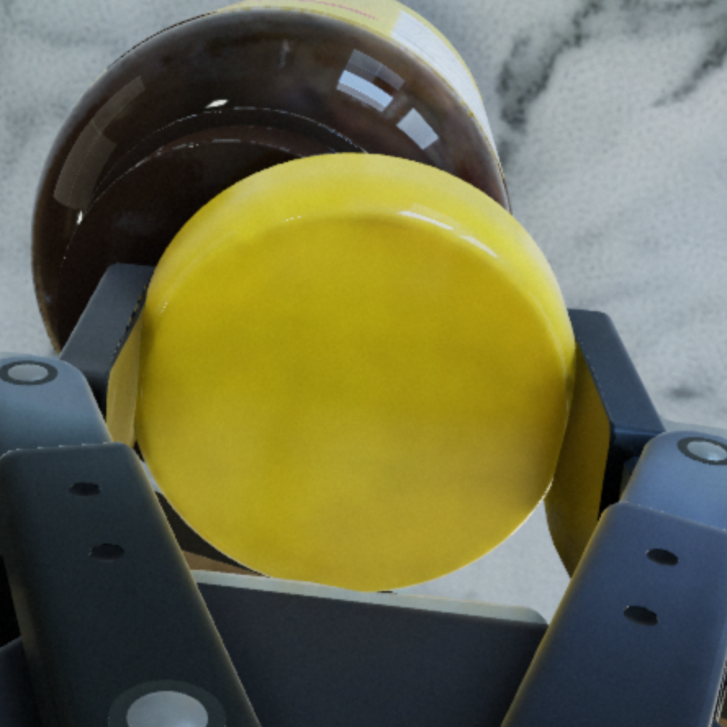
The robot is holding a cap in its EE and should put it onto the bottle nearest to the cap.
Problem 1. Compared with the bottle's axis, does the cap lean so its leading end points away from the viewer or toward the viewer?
Toward
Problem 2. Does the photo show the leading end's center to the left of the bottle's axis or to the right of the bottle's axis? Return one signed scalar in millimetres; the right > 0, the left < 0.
16.8
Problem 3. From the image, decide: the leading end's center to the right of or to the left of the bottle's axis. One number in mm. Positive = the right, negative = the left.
16.8
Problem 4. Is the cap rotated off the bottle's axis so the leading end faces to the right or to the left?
Left
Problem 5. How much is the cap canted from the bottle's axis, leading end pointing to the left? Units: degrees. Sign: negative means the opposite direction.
6
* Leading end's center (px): (352, 355)
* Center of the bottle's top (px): (230, 319)
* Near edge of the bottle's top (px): (291, 151)
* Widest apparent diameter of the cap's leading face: 430 px
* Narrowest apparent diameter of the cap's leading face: 383 px
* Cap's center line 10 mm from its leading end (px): (351, 393)
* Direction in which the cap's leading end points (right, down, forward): [0.06, -0.33, 0.94]
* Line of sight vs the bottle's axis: 19°
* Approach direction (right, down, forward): [0.11, -0.17, 0.98]
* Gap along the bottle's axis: 5.1 mm
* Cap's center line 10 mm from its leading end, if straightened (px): (347, 380)
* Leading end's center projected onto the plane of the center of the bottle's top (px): (354, 343)
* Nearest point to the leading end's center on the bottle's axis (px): (224, 330)
